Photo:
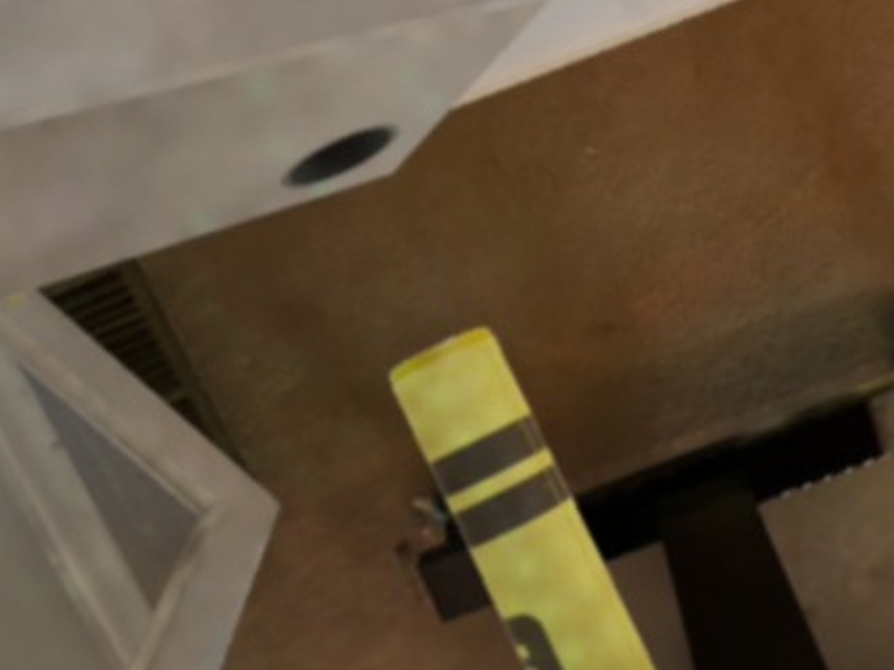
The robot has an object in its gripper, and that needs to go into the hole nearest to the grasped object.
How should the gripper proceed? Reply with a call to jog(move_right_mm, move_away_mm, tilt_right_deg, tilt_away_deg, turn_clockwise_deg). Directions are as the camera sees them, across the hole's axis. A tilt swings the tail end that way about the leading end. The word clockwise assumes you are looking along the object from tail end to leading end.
jog(0.1, 10.6, 1, -1, 0)
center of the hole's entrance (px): (340, 157)
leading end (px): (437, 349)
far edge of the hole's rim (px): (347, 170)
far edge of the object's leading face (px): (439, 353)
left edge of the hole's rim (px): (289, 181)
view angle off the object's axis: 85 degrees
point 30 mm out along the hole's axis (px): (506, 482)
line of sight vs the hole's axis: 74 degrees
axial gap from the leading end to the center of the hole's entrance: 19.0 mm
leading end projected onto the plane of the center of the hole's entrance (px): (322, 123)
